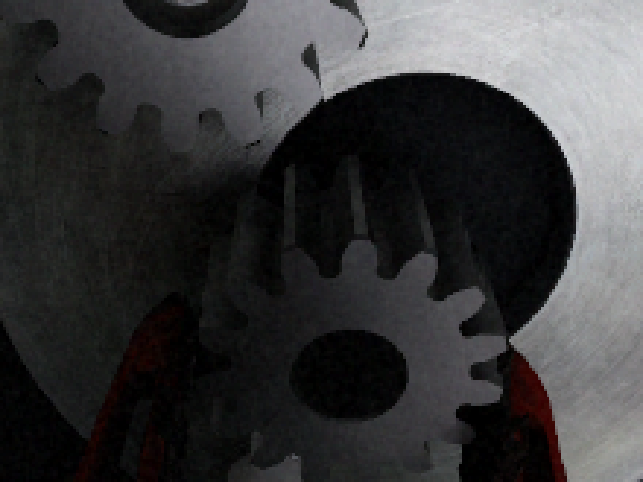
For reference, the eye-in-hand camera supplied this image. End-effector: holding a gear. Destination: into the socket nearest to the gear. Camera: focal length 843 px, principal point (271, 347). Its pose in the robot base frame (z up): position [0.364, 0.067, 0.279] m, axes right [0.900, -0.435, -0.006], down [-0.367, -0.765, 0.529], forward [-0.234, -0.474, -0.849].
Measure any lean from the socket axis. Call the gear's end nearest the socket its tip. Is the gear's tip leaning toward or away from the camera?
It's leaning toward the camera.
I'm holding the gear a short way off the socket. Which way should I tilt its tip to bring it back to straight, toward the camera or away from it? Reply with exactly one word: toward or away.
away
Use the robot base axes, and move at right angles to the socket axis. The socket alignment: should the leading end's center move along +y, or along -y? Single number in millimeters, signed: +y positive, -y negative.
+0.5
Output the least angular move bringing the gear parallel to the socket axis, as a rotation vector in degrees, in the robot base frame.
[-3, 3, 0]
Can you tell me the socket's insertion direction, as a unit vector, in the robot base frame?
[0.00, 0.00, -1.00]
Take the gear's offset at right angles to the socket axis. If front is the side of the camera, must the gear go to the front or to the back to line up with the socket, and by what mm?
To the front, 2.8 mm.
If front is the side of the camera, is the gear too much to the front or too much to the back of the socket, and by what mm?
Too much to the back, 2.8 mm.
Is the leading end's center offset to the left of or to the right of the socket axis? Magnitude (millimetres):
11.8 mm left
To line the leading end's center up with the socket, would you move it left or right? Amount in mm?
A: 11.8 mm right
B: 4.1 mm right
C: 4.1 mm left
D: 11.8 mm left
A
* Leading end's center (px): (341, 280)
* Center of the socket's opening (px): (409, 239)
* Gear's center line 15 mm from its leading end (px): (345, 334)
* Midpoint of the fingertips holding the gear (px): (335, 341)
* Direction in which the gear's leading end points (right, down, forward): [0.03, -0.58, 0.81]
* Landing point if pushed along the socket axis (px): (340, 272)
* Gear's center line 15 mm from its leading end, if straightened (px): (348, 328)
